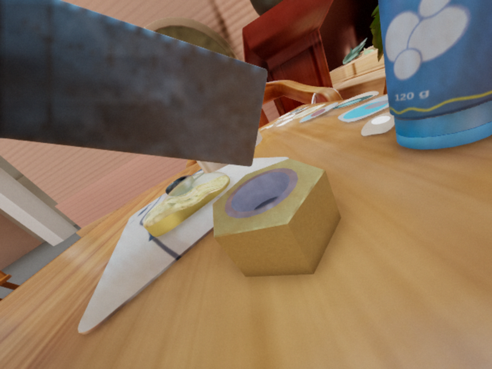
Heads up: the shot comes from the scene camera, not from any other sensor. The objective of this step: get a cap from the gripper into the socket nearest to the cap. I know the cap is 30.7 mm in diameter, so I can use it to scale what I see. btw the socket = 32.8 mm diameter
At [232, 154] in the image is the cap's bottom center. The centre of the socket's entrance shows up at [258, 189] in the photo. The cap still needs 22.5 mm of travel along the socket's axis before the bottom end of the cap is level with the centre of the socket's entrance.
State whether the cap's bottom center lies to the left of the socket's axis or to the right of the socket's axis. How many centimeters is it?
Left, 0.3 cm
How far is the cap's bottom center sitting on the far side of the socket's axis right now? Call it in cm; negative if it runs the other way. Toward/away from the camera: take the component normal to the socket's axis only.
0.0
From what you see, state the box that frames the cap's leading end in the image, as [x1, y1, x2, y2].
[204, 137, 262, 173]
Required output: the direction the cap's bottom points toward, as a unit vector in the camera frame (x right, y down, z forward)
[0.49, 0.80, 0.35]
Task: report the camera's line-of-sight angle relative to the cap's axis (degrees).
81°
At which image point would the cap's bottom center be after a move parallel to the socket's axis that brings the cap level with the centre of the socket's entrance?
[254, 192]
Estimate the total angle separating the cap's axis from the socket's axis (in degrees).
2°
